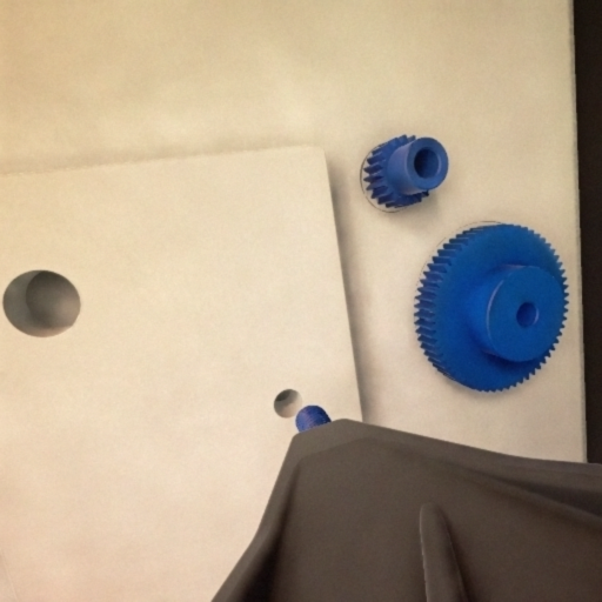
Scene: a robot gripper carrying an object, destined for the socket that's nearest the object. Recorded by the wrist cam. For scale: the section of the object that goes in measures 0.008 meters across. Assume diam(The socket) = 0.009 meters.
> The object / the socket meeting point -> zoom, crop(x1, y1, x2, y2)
crop(240, 340, 360, 460)
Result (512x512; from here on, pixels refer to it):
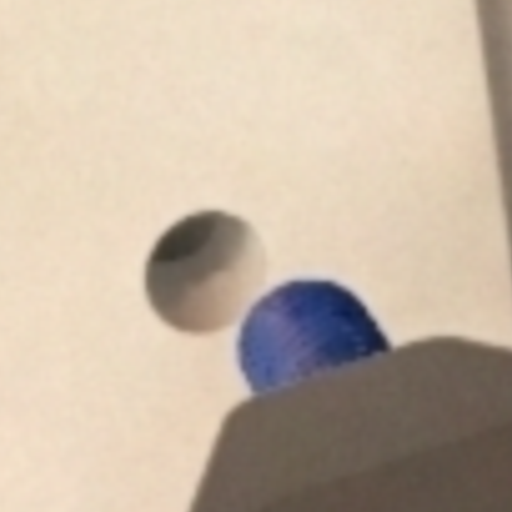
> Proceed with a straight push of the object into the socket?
Not yet. Tilt the object's back end 2.8° right, pivoting on its leading end. Shift the object 5 mm down in the image. Then push it straight in.
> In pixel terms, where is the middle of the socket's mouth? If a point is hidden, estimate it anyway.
(208, 273)
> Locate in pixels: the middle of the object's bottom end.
(303, 338)
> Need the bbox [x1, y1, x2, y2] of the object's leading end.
[237, 274, 368, 402]
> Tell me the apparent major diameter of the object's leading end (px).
138 px
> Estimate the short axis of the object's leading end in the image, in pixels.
121 px
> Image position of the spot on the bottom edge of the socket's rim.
(208, 333)
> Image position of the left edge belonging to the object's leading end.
(236, 346)
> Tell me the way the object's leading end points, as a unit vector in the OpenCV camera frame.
[-0.24, -0.15, 0.96]
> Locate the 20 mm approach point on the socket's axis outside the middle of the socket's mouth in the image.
(292, 400)
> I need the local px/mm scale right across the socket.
13.5
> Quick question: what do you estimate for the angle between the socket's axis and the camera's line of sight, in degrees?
26.9°
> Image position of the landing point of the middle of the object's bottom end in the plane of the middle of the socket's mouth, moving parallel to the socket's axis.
(209, 209)
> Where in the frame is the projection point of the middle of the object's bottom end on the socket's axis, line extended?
(302, 416)
